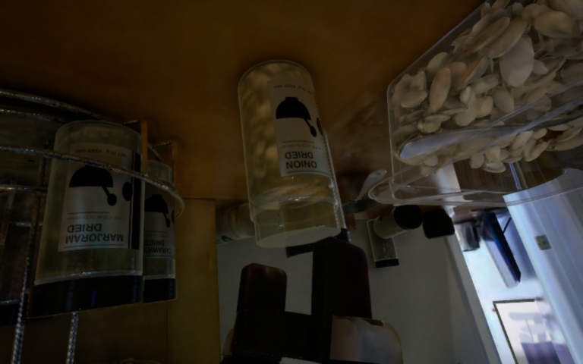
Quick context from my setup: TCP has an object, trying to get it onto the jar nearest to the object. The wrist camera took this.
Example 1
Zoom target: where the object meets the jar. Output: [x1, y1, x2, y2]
[140, 134, 370, 364]
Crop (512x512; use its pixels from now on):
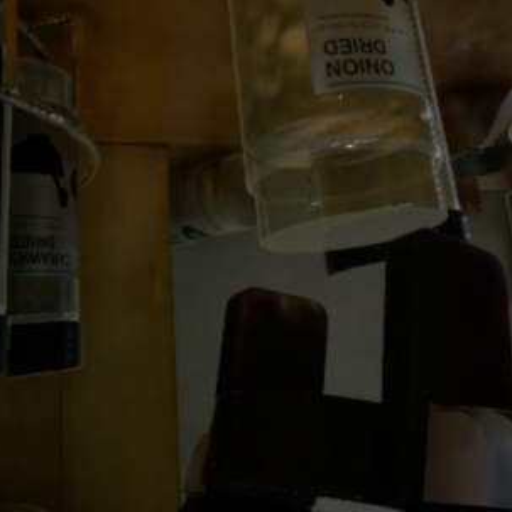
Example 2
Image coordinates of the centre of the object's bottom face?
[344, 420]
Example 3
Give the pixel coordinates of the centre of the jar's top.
[354, 232]
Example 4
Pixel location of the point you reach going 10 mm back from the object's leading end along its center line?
[336, 488]
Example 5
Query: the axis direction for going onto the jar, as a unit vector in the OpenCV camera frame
[-0.14, -0.92, 0.35]
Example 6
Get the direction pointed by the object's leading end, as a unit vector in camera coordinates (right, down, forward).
[0.14, -0.82, 0.55]
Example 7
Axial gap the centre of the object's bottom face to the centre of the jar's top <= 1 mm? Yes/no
No
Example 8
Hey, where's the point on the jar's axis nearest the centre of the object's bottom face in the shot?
[381, 408]
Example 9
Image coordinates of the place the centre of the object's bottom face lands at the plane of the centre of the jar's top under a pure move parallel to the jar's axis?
[318, 225]
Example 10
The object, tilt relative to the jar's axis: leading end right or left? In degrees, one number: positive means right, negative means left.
16
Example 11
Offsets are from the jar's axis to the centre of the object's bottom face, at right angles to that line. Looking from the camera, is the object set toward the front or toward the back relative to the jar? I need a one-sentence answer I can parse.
It is set toward the front.
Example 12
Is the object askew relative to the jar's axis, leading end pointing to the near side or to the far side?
Far side
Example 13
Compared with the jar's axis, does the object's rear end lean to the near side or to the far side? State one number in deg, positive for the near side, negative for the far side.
13
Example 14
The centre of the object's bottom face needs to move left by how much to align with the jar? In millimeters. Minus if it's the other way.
-6.7
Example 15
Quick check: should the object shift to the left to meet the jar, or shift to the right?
It should shift to the right.
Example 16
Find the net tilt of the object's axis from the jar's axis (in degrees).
20°
